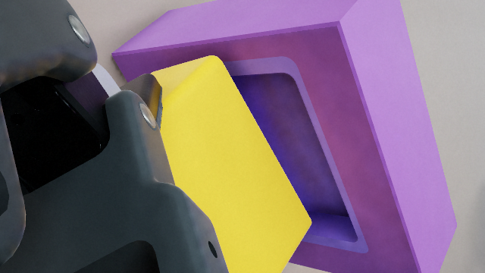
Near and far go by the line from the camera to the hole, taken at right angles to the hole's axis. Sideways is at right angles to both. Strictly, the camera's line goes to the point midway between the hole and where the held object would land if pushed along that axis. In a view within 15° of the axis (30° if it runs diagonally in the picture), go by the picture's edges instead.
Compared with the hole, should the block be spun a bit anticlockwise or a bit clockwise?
clockwise
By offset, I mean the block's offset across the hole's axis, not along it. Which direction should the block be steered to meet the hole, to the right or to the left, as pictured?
It should be steered to the right.
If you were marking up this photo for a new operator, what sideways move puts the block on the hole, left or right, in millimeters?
Right, 14.8 mm
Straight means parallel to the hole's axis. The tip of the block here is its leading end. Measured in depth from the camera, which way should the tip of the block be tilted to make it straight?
Toward the camera
